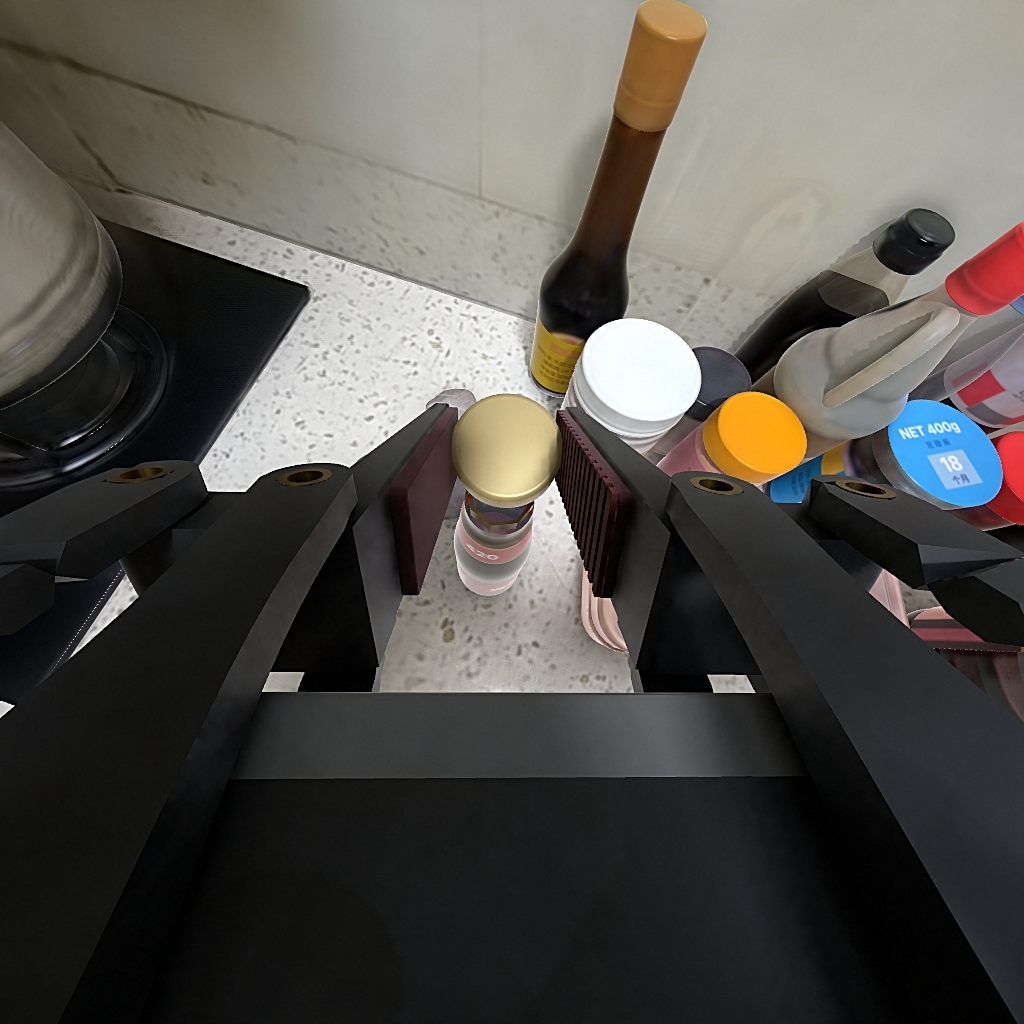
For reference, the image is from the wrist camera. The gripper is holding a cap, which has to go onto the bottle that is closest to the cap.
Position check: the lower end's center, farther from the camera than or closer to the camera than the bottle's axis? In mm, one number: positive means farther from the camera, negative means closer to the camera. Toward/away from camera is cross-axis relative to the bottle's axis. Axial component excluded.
0.1
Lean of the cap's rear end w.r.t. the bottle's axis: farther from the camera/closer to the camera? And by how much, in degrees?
9° closer
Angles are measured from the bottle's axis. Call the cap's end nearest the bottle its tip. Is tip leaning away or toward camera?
away
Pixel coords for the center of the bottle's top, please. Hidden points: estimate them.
[501, 494]
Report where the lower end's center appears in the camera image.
[506, 457]
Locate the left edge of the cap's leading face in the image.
[455, 448]
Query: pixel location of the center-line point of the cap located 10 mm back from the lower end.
[507, 447]
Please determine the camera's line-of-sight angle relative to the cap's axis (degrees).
17
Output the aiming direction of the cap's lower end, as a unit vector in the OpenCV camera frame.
[-0.03, 0.15, 0.99]
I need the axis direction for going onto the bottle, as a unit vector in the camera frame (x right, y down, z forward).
[-0.09, 0.30, 0.95]
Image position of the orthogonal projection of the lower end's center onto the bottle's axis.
[507, 457]
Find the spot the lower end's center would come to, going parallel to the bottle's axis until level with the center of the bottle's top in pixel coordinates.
[500, 493]
